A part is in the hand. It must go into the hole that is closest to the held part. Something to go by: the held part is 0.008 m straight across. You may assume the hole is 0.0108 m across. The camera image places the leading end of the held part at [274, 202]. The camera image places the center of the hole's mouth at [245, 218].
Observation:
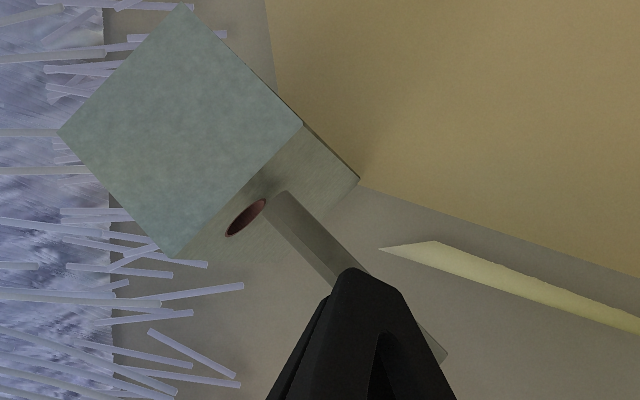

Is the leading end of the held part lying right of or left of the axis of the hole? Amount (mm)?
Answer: 7.0 mm right
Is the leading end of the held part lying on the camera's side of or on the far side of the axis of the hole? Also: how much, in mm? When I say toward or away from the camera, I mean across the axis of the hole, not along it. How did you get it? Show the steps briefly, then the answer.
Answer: Leading end at [274, 202], hole at [245, 218]
Gap along the axis ≈ 2.0 mm
Pushed straight in, it lands at [268, 196]
Its miss has a component of 0.5 px towards the camera
Scale that way ≈ 1.15 px/mm
Offset = 0.5 / 1.15 = 0.4 mm
Final answer: 0.4 mm to the camera's side
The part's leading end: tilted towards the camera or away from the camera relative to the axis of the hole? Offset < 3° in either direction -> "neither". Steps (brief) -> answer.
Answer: Leading end at [274, 202]
20 mm back along its center line: [337, 266]
If it were straight, that would be at [336, 266]
The difference has a component of 0.3 px away from the camera
At about 0.57 px/mm, that's 0.3 / 0.57 = 0.5 mm
Its tail end leans asin(0.5 / 20) = 1° that way, so its leading end points towards the camera
Final answer: neither
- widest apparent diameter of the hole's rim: 49 px
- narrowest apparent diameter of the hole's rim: 12 px
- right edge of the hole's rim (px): [263, 201]
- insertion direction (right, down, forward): [-0.69, -0.70, 0.20]
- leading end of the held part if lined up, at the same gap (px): [251, 224]
